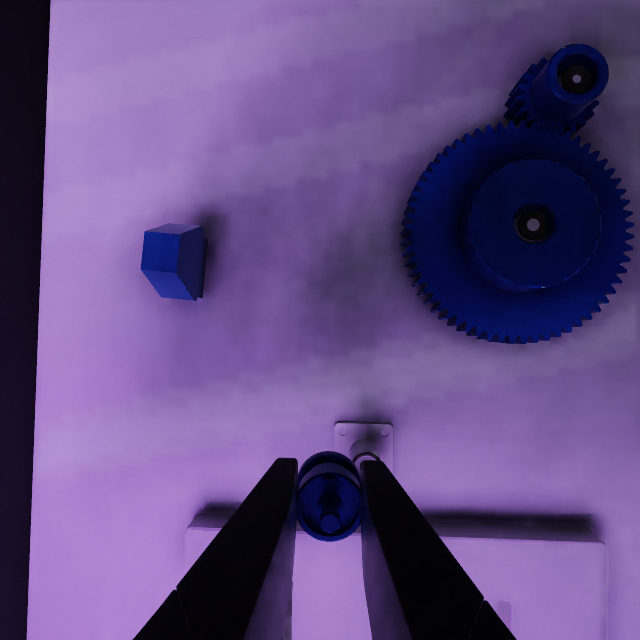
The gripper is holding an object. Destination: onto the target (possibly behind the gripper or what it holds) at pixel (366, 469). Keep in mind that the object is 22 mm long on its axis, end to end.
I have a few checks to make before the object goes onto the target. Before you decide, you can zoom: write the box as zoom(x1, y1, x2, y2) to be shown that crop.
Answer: zoom(240, 410, 410, 580)
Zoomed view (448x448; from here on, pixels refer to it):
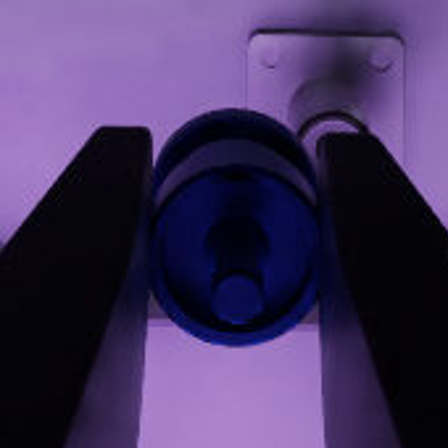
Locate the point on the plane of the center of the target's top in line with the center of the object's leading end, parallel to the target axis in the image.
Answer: [236, 140]
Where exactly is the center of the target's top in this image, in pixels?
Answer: [334, 155]
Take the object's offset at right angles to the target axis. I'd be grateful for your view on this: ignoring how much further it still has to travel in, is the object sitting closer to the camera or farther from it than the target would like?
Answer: closer
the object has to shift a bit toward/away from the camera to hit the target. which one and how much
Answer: away, 2.2 mm
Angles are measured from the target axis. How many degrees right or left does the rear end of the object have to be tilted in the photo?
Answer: 2° left.
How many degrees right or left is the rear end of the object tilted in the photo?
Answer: 2° right.
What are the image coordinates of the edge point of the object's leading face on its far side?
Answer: [241, 274]
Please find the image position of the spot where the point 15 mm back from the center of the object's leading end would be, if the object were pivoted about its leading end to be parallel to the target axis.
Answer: [230, 258]
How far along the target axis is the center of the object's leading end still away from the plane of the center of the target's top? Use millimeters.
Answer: 14.5 mm
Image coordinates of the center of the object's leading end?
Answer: [234, 189]
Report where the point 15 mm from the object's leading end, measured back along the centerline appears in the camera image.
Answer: [236, 257]
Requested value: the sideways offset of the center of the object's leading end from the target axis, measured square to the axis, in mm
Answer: 9.8
